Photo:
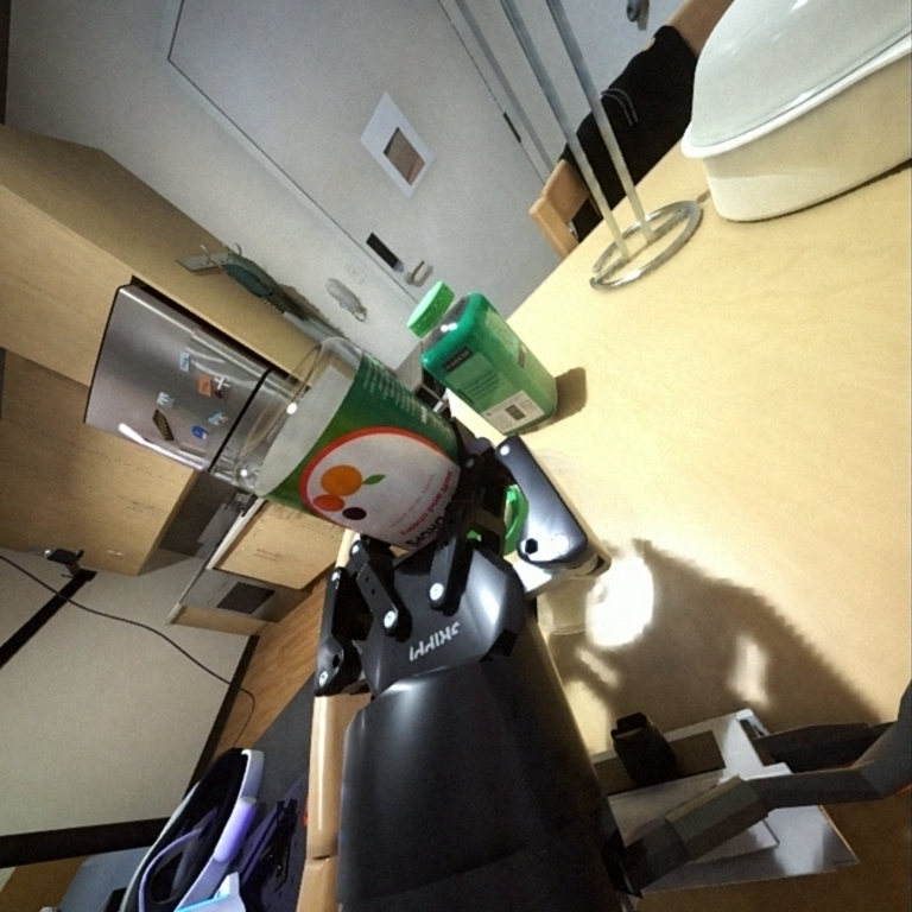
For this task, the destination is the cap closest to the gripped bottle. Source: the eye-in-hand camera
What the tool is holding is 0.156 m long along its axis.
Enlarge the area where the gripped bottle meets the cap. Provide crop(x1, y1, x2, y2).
crop(240, 250, 640, 650)
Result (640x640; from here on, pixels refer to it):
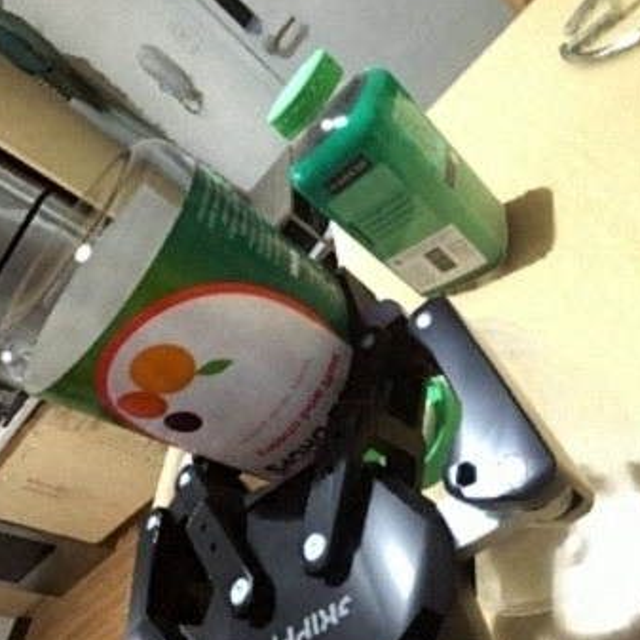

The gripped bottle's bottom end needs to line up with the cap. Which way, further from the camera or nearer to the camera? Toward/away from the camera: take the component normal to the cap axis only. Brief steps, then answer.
Leading end at (390, 432), cap at (399, 423)
Gap along the axis ≈ 5.7 mm
Pushed straight in, it lands at (397, 436)
Its miss has a component of 5.2 px nearer to the camera
Scale that way ≈ 1.38 px/mm
Offset = 5.2 / 1.38 = 3.8 mm
=> further

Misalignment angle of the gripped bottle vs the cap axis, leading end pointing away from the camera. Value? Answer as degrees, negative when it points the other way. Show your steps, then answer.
If it were straight, the gripped bottle would be seen about 49° from end-on
It's seen about 41° from end-on
Its back end leans 49 - 41 = 8° nearer to the camera, so its leading end points further from the camera
=> 8

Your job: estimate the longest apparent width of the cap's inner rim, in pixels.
112 px

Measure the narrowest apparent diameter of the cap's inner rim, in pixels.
76 px

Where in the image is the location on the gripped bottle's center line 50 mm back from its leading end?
(321, 392)

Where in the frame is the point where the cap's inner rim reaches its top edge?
(425, 374)

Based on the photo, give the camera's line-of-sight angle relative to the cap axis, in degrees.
48°
